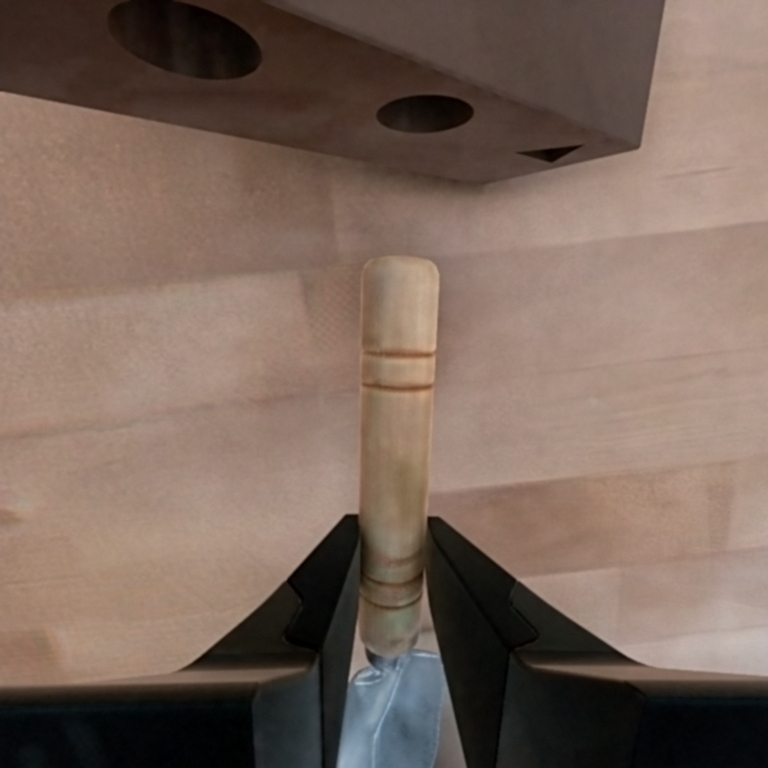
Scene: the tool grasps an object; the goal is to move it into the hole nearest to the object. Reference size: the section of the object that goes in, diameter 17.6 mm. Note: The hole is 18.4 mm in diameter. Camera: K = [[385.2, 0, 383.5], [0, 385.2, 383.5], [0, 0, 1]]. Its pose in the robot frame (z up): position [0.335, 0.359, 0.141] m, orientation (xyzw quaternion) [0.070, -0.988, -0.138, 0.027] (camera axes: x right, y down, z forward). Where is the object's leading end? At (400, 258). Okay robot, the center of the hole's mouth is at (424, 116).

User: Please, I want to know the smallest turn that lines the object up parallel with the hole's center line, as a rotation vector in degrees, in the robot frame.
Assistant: [-5, -1, 1]

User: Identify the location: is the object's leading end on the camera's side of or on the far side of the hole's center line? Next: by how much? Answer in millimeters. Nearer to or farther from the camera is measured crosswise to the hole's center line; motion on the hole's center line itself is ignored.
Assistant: far side, 5.1 mm

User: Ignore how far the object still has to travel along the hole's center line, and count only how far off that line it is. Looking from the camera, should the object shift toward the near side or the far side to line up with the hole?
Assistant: Near side

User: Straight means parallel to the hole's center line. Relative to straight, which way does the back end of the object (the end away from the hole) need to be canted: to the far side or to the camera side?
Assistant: Far side

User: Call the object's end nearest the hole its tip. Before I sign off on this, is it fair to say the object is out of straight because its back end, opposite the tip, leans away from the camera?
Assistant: No

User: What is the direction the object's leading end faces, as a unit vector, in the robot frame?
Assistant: [0.13, -0.99, -0.09]

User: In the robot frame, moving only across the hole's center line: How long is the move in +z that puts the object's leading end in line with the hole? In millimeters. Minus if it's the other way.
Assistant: 5.4

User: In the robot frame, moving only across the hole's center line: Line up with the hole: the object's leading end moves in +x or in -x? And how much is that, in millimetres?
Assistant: -x, 3.6 mm

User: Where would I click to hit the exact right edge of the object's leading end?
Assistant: (435, 258)

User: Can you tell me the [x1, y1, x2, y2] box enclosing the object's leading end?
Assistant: [365, 253, 435, 262]

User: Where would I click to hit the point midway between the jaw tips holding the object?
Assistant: (390, 536)

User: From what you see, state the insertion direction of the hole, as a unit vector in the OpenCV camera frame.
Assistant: [0.01, -0.96, -0.28]

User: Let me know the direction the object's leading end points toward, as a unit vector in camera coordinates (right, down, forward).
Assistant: [0.02, -0.98, -0.19]

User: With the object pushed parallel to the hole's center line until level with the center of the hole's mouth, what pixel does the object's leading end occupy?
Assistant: (402, 126)
